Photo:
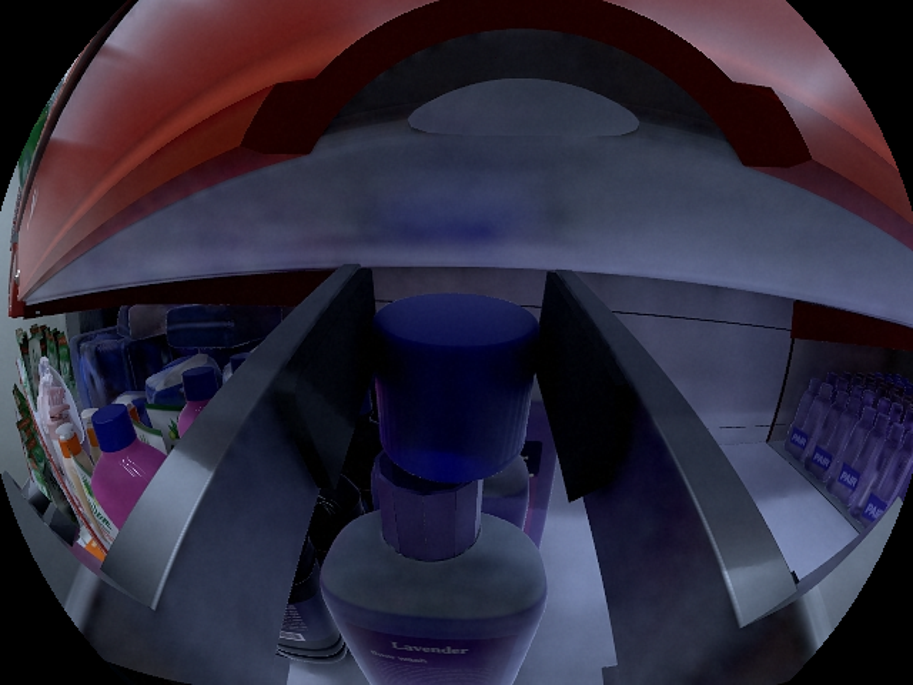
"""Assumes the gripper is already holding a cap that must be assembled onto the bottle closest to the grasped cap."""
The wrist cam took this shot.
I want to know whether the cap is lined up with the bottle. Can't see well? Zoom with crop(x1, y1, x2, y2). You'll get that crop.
crop(260, 250, 620, 610)
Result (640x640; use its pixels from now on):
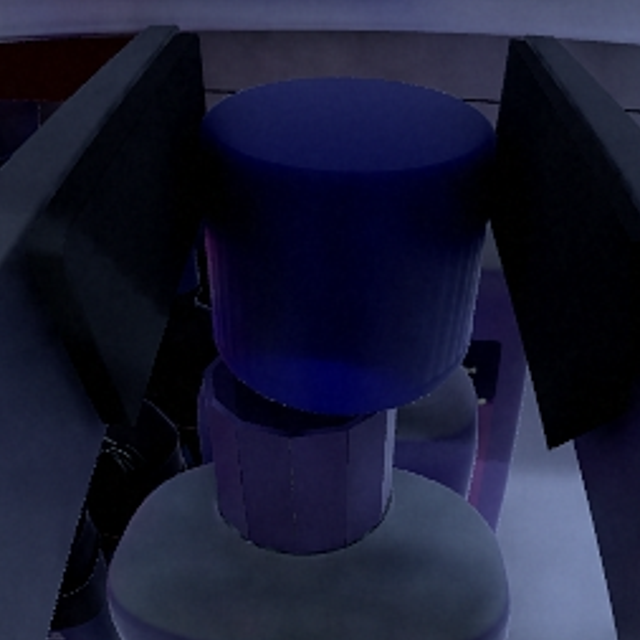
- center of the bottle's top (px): x=298, y=376
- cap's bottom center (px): x=342, y=320
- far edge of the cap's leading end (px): x=338, y=252
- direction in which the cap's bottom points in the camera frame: [-0.03, 0.92, 0.40]
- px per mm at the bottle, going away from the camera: 3.2
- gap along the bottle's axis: 13 mm
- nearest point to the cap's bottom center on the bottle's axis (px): x=296, y=306
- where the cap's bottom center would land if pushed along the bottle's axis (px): x=341, y=392
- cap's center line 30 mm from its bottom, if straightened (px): x=344, y=124
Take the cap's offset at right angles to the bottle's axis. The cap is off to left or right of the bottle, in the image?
Right
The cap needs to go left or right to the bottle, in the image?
Left
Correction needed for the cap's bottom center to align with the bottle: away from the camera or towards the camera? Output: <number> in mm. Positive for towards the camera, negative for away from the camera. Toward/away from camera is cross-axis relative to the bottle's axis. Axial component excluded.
-5
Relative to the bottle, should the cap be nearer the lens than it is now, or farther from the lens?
Farther
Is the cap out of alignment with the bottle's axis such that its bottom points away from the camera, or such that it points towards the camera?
away
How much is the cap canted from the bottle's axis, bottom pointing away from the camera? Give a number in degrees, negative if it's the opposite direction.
11
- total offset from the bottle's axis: 9 mm
